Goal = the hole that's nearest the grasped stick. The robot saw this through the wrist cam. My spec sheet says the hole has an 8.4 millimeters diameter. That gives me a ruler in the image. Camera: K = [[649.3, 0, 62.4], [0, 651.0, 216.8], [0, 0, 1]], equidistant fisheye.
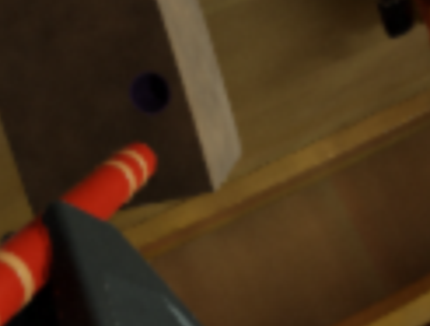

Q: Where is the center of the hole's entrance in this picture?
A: (149, 93)
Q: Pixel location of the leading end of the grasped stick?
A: (139, 159)
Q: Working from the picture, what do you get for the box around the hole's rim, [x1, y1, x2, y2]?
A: [130, 73, 168, 112]
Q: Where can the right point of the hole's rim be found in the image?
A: (169, 95)
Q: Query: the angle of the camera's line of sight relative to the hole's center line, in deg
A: 21°
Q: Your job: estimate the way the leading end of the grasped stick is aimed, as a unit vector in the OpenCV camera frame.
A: [0.41, -0.35, 0.84]
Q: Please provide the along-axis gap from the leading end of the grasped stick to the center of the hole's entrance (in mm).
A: 20 mm
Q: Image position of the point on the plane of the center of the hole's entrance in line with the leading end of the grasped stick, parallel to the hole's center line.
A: (169, 134)
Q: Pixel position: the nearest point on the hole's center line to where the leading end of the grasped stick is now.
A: (116, 112)
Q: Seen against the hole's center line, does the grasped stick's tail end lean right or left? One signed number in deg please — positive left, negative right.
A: -1
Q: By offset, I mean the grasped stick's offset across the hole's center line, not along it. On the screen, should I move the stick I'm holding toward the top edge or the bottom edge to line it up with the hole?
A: top
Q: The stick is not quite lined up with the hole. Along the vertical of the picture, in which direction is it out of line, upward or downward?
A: Downward
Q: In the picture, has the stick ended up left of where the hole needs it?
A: No
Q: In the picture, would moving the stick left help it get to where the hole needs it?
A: Yes
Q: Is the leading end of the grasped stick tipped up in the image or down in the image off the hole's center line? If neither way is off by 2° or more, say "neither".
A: neither
